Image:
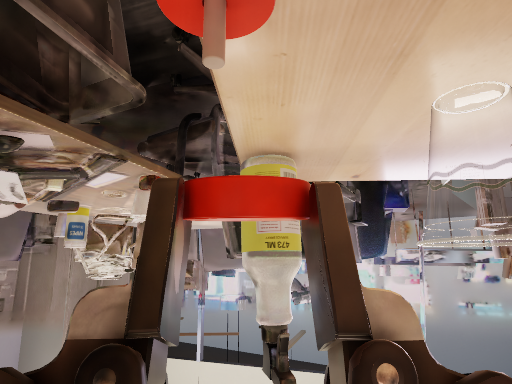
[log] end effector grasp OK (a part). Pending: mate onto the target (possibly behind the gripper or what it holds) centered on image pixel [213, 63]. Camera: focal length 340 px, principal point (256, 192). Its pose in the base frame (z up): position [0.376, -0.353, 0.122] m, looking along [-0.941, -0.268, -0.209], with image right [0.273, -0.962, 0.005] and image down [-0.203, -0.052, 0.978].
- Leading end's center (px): (246, 184)
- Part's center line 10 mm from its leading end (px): (246, 219)
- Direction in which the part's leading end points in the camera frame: [0.00, -0.99, 0.10]

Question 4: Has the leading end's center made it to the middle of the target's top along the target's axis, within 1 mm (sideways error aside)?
No
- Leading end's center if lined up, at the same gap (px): (211, 180)
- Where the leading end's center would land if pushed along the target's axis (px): (246, 72)

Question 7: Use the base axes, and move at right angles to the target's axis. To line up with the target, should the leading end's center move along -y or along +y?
+y

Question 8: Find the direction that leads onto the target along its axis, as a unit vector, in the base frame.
[0.00, 0.00, -1.00]

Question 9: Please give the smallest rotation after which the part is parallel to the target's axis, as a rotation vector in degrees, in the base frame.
[-2, 6, 0]

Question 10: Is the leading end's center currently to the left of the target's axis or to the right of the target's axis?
Right

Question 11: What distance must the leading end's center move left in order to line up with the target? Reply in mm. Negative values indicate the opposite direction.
+9.9

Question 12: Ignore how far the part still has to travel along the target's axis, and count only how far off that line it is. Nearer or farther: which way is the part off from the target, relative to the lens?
Farther

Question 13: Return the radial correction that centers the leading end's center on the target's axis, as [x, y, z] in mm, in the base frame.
[1.9, 10.5, 0.0]

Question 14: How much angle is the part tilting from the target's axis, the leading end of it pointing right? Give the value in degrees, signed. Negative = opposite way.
0

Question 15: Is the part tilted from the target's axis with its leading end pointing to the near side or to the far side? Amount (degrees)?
6° to the near side

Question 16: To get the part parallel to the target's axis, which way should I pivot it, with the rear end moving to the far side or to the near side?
Near side
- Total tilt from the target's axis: 6°
